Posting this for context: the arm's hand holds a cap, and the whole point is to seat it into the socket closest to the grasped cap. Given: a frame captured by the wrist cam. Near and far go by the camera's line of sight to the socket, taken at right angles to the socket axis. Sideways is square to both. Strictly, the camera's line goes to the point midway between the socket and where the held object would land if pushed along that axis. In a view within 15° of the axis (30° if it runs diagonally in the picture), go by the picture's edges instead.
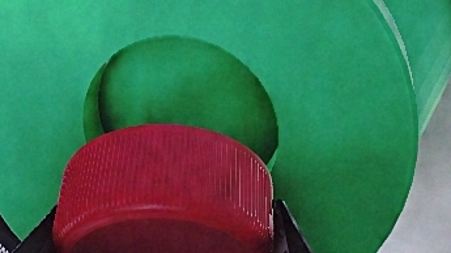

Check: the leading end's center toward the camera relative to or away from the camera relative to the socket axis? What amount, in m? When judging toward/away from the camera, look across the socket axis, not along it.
Away, 0.001 m

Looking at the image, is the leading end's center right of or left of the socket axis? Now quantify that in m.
Right, 0.003 m

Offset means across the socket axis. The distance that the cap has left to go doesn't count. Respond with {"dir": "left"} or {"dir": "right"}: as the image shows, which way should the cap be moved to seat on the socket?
{"dir": "left"}

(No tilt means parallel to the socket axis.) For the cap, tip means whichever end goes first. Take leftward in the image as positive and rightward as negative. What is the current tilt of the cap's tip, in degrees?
19°

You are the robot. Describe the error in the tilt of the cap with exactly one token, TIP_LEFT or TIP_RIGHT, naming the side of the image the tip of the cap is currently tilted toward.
TIP_LEFT

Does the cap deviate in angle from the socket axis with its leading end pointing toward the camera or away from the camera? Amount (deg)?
Toward, 20°

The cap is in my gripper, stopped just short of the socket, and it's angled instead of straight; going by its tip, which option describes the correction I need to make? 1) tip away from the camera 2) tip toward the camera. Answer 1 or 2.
1
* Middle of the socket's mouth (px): (178,130)
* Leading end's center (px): (168,189)
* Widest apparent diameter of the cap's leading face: 209 px
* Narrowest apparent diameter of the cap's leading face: 119 px
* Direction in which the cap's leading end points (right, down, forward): [-0.01, -0.64, 0.77]
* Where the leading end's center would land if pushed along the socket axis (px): (190,143)
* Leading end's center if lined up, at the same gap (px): (154,174)
